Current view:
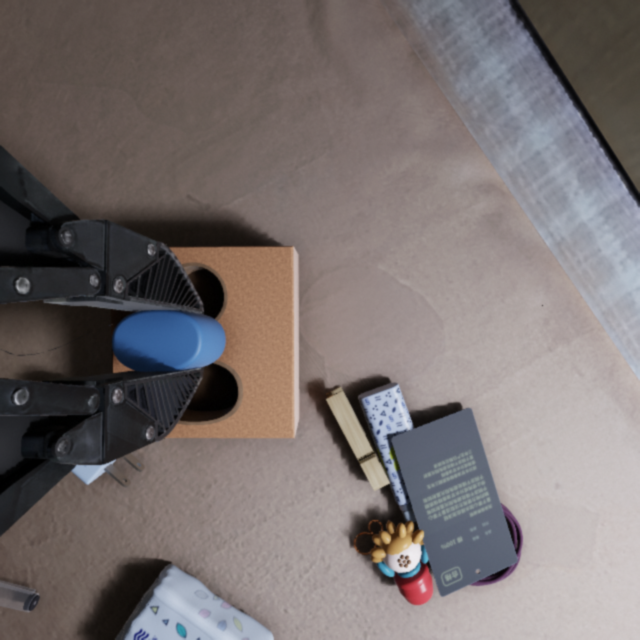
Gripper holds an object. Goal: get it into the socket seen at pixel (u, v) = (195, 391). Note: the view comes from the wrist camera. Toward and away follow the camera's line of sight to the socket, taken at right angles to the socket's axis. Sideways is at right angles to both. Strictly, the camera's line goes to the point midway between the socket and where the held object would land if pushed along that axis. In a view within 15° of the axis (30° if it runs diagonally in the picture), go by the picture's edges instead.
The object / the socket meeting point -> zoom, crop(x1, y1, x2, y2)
crop(70, 220, 310, 460)
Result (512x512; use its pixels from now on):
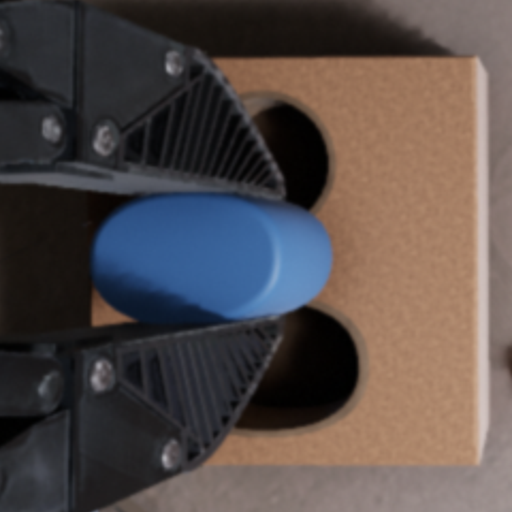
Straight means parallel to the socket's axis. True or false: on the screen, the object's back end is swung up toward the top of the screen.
True
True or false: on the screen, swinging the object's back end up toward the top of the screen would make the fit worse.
True
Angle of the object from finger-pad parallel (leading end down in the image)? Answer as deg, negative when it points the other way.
0
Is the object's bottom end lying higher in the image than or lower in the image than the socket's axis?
higher
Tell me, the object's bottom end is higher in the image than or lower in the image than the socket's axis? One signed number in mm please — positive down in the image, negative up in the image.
-26
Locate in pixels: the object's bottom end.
(245, 257)
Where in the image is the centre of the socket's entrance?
(266, 366)
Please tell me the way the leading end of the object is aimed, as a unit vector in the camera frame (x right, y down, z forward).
[0.04, 0.05, 1.00]
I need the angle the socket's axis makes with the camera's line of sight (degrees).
21
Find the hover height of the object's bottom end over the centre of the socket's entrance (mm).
5
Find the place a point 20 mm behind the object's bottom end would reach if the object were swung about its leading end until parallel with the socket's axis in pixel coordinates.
(212, 266)
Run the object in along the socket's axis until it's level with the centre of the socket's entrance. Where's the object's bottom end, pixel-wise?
(252, 255)
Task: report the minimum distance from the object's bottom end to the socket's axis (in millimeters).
27
